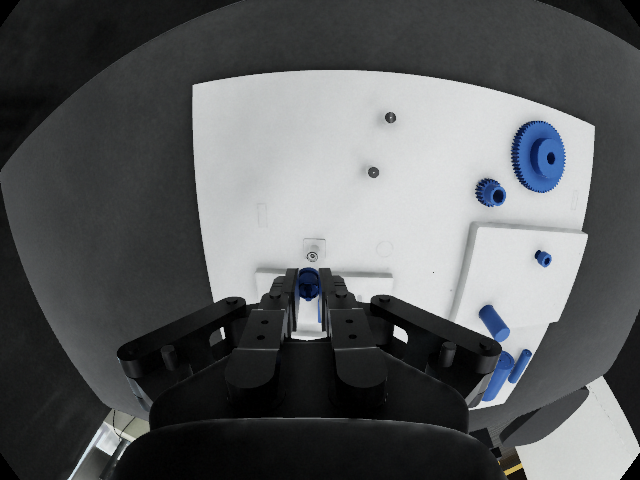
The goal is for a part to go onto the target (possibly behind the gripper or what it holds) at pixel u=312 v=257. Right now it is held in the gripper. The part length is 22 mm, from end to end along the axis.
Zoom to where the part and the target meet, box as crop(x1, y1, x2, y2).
crop(270, 200, 370, 300)
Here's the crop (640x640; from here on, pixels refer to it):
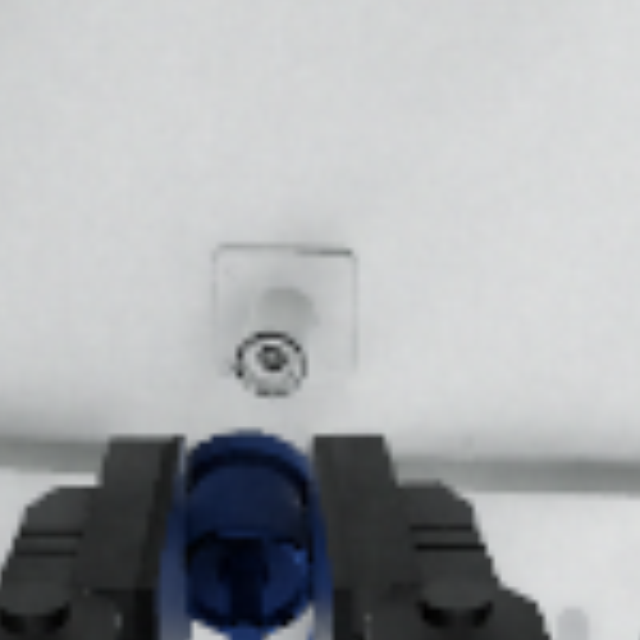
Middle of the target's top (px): (270, 366)
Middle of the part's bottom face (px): (245, 488)
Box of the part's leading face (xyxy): [172, 427, 318, 545]
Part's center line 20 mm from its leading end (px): (244, 620)
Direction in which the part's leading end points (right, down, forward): [-0.03, -0.47, 0.88]
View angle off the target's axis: 25 degrees
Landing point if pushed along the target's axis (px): (283, 344)
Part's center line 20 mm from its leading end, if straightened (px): (216, 594)
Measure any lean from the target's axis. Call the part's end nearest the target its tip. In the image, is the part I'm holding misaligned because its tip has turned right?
No
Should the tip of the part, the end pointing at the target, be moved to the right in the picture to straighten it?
Yes
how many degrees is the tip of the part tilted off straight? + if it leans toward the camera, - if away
+6°
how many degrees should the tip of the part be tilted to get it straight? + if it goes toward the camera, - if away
-6°
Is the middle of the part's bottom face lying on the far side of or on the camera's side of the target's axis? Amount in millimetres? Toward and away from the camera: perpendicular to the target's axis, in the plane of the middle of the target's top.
Camera's side, 3 mm
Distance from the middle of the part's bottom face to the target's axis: 3 mm
